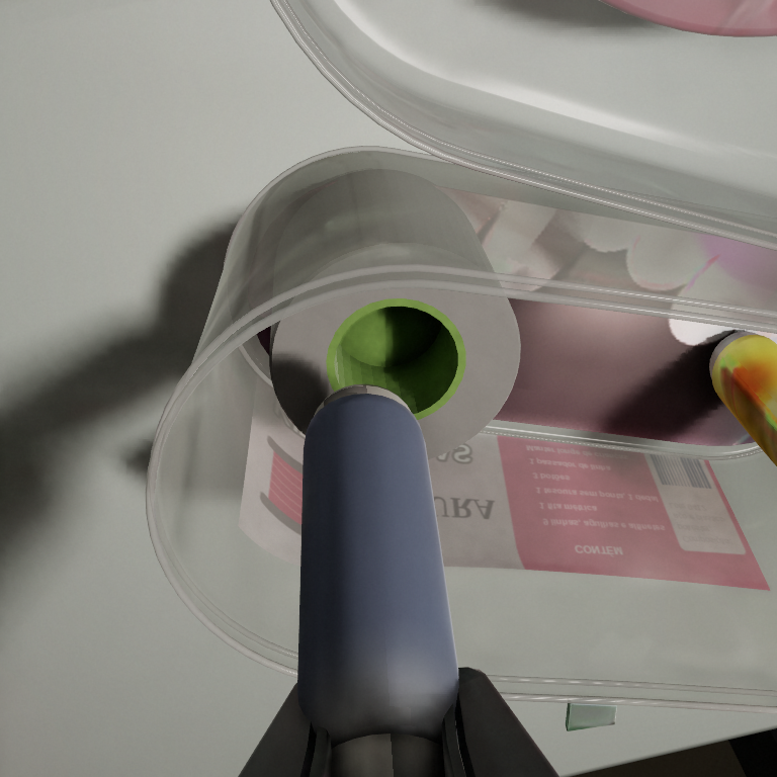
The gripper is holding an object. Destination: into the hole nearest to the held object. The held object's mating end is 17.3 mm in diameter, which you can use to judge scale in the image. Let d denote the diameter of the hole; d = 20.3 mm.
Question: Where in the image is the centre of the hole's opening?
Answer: (396,363)
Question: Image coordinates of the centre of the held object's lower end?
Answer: (363,424)
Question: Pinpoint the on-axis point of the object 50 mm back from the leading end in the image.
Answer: (391,731)
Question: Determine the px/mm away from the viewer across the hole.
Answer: 5.4
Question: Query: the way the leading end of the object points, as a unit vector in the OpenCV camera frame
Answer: [-0.08, -0.56, 0.82]
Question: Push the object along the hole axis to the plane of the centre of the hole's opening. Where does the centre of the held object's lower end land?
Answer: (356,364)
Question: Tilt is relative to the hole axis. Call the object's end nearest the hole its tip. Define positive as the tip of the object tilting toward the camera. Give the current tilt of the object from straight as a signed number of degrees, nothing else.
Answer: 4
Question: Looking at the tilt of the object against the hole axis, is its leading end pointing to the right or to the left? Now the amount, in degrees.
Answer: Right, 1°
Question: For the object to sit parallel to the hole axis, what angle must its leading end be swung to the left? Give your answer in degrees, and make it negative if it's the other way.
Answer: +1
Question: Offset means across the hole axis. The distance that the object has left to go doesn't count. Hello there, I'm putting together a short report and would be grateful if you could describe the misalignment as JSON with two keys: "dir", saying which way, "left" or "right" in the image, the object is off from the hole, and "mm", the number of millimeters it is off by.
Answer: {"dir": "left", "mm": 6.5}
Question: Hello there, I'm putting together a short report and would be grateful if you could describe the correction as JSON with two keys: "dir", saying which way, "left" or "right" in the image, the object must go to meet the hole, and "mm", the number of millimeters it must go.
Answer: {"dir": "right", "mm": 6.5}
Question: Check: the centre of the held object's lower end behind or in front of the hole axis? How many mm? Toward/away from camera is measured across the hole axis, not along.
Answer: In front, 1.0 mm
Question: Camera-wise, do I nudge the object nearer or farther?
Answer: farther
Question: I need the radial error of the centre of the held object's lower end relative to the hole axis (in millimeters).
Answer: 6.6 mm
